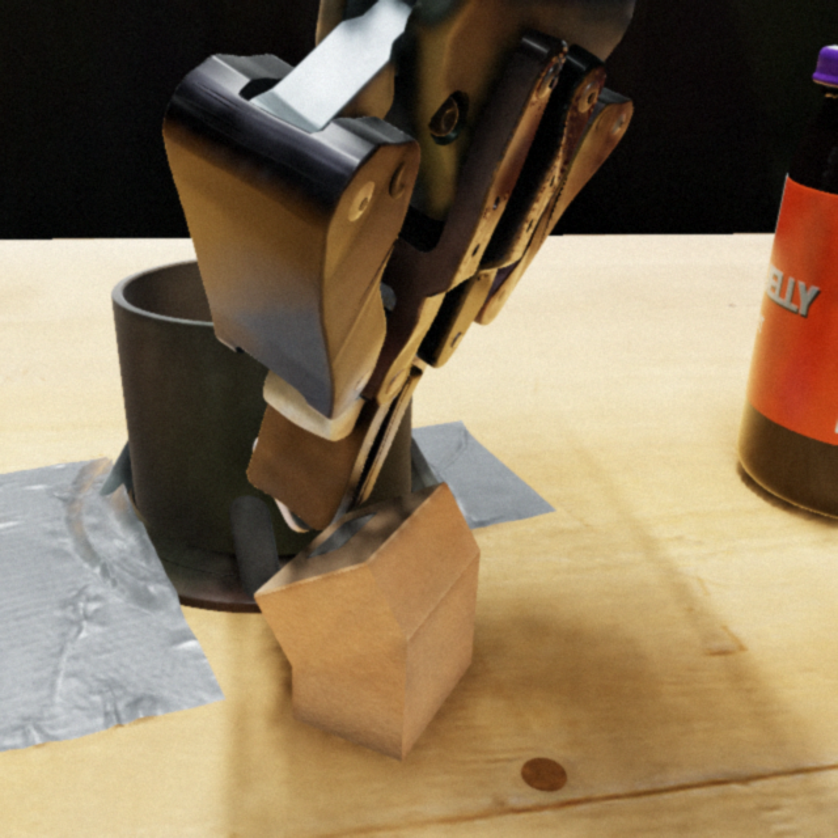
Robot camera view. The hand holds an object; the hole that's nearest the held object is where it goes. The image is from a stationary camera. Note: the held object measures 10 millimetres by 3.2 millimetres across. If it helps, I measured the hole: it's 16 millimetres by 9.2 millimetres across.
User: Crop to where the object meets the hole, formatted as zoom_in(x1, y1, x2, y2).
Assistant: zoom_in(170, 450, 370, 650)
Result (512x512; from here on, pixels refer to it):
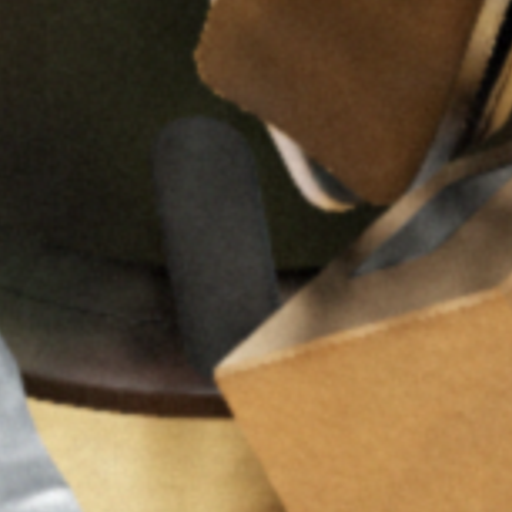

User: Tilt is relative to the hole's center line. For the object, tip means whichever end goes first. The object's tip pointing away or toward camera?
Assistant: toward

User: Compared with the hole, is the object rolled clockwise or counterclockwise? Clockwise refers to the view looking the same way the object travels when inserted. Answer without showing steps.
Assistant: Clockwise

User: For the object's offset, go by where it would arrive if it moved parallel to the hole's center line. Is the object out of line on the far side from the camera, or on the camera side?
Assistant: On the far side from the camera, 12 mm.
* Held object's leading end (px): [365, 199]
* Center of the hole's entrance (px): [440, 216]
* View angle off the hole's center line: 77 deg
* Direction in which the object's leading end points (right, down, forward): [0.43, 0.90, 0.11]
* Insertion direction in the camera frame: [0.44, 0.88, 0.16]
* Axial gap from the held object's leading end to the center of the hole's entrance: 2 mm
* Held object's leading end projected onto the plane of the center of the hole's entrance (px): [375, 218]
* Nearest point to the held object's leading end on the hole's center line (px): [429, 197]
